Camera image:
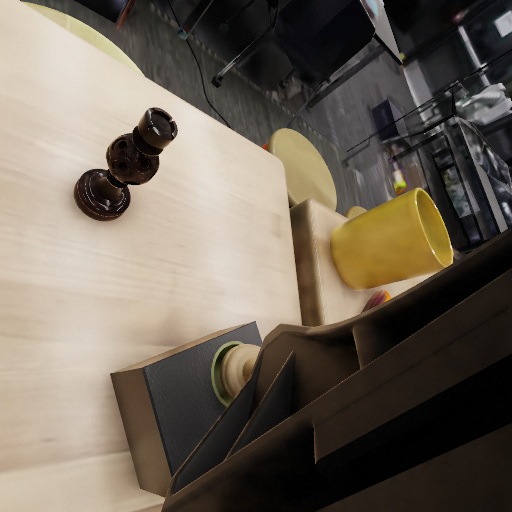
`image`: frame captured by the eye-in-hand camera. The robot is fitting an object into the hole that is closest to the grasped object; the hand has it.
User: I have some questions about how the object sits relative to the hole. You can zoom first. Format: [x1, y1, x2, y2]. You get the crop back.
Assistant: [200, 330, 320, 450]
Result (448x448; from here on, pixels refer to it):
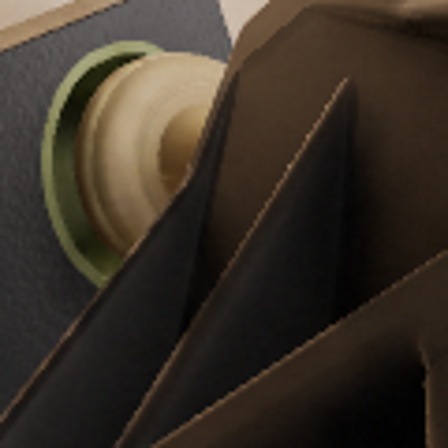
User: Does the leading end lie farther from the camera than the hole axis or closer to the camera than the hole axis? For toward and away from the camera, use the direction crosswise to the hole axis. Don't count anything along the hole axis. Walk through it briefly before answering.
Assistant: Leading end at [166, 161], hole at [138, 165]
Gap along the axis ≈ 4.4 mm
Pushed straight in, it lands at [146, 163]
Its miss has a component of 8.2 px farther from the camera
Scale that way ≈ 5.11 px/mm
Offset = 8.2 / 5.11 = 1.6 mm
Answer: farther
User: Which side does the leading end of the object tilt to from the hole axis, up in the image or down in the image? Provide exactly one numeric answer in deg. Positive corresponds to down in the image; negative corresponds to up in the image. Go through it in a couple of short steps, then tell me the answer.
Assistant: Leading end at [166, 161]
10 mm back along its center line: [196, 159]
If it were straight, that would be at [212, 156]
The difference has a component of 1.8 px down in the image
At about 7.52 px/mm, that's 1.8 / 7.52 = 0.2 mm
Its tail end leans asin(0.2 / 10) = 1° that way, so its leading end points up in the image
Answer: -1
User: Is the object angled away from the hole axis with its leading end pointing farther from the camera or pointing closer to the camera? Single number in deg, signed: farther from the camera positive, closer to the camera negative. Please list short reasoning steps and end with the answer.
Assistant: If it were straight, the object would be seen about 42° from end-on
It's seen about 26° from end-on
Its tail end leans 42 - 26 = 16° closer to the camera, so its leading end points farther from the camera
Answer: +16
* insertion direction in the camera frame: [-0.68, 0.31, 0.66]
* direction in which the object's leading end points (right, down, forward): [-0.46, 0.32, 0.83]
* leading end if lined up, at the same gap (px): [158, 163]
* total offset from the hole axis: 1.6 mm
